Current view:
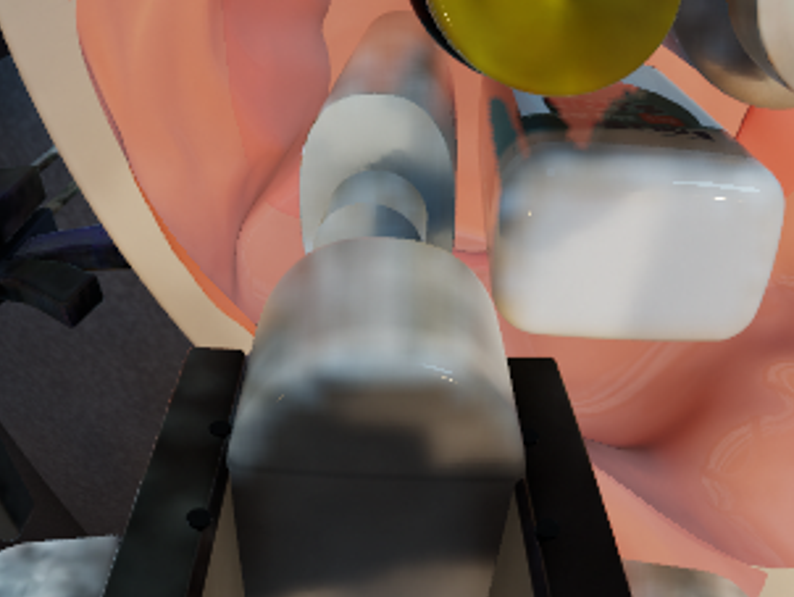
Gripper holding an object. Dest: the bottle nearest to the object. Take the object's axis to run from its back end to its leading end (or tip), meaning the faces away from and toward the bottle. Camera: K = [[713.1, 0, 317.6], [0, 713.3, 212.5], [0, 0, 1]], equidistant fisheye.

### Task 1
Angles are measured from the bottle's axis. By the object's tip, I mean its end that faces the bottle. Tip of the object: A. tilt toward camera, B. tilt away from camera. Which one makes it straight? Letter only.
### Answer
A
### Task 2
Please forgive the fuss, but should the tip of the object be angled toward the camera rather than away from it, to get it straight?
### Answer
Yes
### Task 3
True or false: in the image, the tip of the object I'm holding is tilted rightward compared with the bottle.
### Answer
False
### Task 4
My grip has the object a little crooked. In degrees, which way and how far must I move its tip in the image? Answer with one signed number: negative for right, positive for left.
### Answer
-5°
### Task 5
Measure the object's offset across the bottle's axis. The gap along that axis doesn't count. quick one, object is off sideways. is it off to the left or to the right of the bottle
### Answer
to the right
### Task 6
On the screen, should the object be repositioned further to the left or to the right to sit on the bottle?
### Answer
It should be repositioned further to the left.
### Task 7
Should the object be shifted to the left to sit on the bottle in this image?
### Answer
Yes
